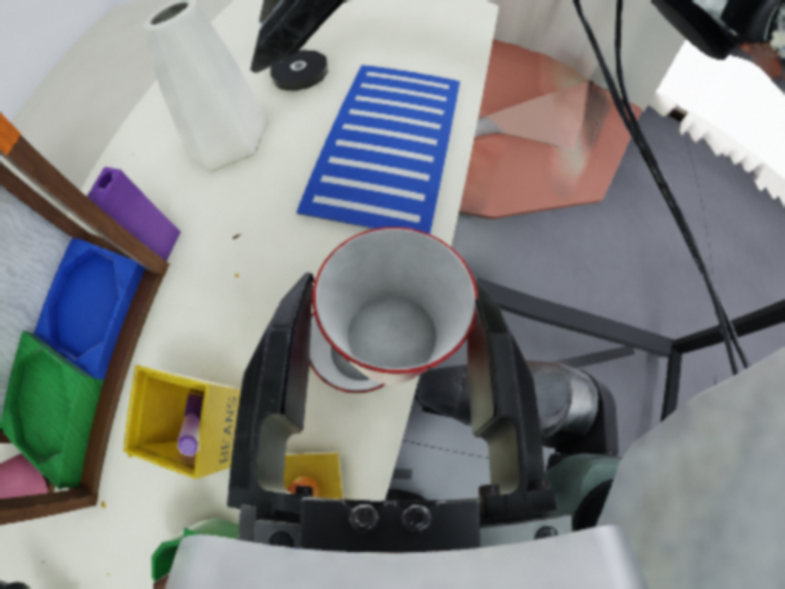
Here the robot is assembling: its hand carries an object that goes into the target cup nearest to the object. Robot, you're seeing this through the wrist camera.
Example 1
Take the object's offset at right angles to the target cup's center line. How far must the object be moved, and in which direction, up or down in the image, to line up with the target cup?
7 mm up
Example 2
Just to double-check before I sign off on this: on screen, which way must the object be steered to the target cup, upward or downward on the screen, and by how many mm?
Upward, 7 mm
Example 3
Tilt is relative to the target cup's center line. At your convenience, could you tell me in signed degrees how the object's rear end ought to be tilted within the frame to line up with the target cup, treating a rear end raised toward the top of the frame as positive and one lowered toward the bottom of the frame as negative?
-11°
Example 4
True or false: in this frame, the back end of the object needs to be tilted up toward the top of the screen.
False
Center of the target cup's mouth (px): (357, 339)
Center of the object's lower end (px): (391, 346)
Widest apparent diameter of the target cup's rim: 100 px
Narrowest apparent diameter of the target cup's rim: 98 px
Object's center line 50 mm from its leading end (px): (395, 291)
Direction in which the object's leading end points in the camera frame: [-0.03, 0.48, 0.88]
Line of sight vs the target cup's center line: 11 degrees
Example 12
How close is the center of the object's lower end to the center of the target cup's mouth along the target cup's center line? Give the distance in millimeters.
Can't tell exactly from nearly end-on: about 4 to 23 mm. A look from the side would help.
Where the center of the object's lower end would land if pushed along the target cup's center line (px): (390, 352)
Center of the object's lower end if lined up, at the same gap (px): (354, 331)
